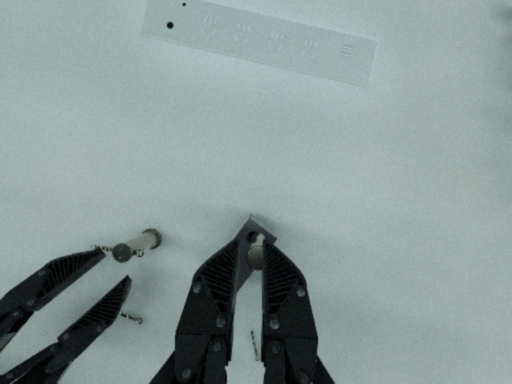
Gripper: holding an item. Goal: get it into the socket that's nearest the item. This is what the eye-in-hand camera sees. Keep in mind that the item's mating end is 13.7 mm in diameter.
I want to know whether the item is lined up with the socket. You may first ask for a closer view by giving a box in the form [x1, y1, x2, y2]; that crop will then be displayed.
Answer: [210, 190, 310, 290]
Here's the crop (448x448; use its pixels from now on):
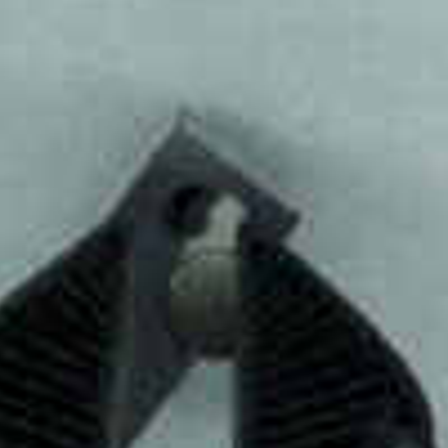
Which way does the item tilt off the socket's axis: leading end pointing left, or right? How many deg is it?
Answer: left, 0.1 degrees
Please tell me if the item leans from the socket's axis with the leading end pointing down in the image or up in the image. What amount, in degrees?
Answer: down, 0.4 degrees
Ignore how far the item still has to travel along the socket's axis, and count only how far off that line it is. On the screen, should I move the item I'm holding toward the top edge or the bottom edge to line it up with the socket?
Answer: bottom
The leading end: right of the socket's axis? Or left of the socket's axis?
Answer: right
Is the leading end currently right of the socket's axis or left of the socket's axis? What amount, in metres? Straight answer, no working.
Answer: right, 0.005 m
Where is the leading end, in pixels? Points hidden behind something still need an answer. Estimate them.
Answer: (215, 219)
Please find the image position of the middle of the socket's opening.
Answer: (195, 216)
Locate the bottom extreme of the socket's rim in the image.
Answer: (195, 246)
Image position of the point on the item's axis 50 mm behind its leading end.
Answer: (217, 283)
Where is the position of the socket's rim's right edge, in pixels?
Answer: (226, 216)
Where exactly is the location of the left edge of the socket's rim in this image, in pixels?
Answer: (164, 215)
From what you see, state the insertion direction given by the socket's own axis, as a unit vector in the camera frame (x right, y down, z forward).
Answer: [0.00, -0.02, 1.00]
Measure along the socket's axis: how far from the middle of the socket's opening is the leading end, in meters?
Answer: Hard to tell when looking along the axis: roughly 0.000 to 0.017 m. A side view would help.
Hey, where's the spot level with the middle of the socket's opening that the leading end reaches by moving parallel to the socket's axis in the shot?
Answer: (215, 206)
